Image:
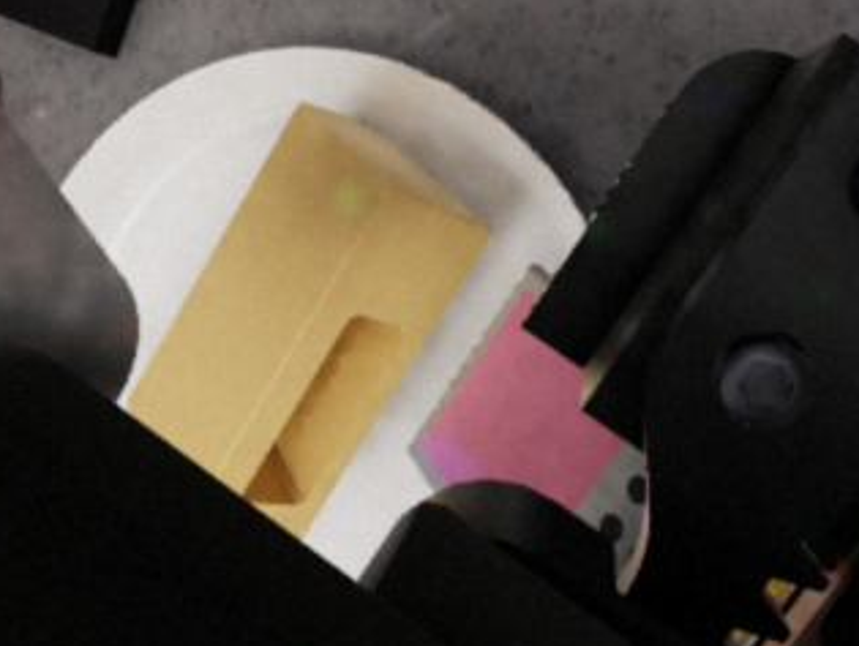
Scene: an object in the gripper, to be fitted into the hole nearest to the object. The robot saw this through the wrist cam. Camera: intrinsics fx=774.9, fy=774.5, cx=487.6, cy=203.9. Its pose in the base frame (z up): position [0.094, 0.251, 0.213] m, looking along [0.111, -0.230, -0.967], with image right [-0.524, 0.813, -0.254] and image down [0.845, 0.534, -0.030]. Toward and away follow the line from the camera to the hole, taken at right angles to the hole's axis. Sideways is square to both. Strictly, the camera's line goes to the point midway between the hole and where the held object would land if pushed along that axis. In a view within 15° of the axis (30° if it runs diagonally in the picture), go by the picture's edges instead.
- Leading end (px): [487, 363]
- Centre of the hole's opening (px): [325, 414]
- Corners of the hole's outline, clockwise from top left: [352, 312], [410, 329], [301, 506], [237, 501]
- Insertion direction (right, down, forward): [-0.54, -0.43, 0.72]
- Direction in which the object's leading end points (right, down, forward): [-0.53, -0.45, 0.72]
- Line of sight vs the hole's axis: 47.0°
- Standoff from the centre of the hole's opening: 21.9 mm
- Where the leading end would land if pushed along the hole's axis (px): [437, 309]
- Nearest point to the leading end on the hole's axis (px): [366, 479]
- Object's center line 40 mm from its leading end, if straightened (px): [608, 493]
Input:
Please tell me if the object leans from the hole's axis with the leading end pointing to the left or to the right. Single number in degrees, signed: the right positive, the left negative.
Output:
0.9
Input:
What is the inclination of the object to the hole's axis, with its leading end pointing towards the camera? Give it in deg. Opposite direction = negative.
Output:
0.8
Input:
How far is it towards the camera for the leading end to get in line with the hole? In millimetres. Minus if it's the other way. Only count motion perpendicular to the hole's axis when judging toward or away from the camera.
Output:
-4.1
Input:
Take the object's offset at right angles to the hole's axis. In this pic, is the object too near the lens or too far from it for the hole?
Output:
Too near
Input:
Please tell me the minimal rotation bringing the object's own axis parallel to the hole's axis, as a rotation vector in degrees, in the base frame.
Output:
[0, -1, 1]
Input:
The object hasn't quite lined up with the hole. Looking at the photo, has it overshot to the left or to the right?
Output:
It has overshot to the right.
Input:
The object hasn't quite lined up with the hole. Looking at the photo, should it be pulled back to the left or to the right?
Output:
It should be pulled back to the left.
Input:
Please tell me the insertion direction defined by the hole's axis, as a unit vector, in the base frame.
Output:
[0.00, -0.83, -0.55]
